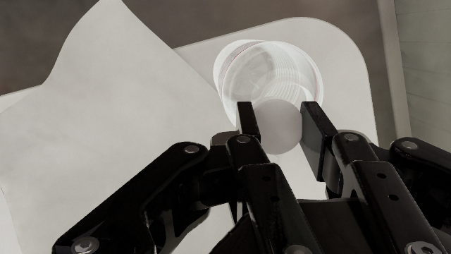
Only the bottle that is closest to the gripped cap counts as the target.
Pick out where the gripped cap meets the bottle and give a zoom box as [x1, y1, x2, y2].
[190, 40, 350, 200]
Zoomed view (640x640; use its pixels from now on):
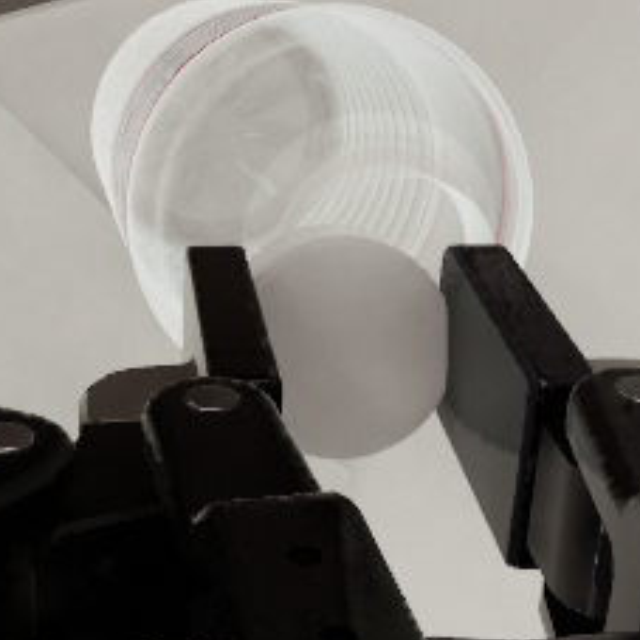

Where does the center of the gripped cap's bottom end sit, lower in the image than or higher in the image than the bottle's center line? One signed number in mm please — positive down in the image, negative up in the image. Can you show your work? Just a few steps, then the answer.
Leading end at (326, 333), bottle at (381, 253)
Gap along the axis ≈ 15.0 mm
Pushed straight on, it lands at (303, 306)
Its miss has a component of 52.4 px down in the image
Scale that way ≈ 7.23 px/mm
Offset = 52.4 / 7.23 = 7.2 mm
Answer: 7.2

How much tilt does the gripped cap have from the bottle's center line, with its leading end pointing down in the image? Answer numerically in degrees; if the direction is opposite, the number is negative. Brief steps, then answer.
Leading end at (326, 333)
10 mm back along its center line: (340, 346)
If it were straight, that would be at (344, 354)
The difference has a component of 7.2 px up in the image
At about 8.15 px/mm, that's 7.2 / 8.15 = 0.9 mm
Its rear end leans asin(0.9 / 10) = 5° that way, so its leading end points down in the image
Answer: 5

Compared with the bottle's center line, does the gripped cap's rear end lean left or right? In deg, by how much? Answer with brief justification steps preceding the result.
Leading end at (326, 333)
10 mm back along its center line: (340, 346)
If it were straight, that would be at (344, 354)
The difference has a component of 4.6 px left
At about 8.26 px/mm, that's 4.6 / 8.26 = 0.6 mm
Its rear end leans asin(0.6 / 10) = 3° that way, so its leading end points right
Answer: Left, 3°
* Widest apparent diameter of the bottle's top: 215 px
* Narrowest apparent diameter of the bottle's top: 201 px
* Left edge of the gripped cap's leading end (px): (218, 334)
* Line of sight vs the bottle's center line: 18°
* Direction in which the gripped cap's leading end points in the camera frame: [-0.03, -0.17, 0.99]
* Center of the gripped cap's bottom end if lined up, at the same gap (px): (411, 275)
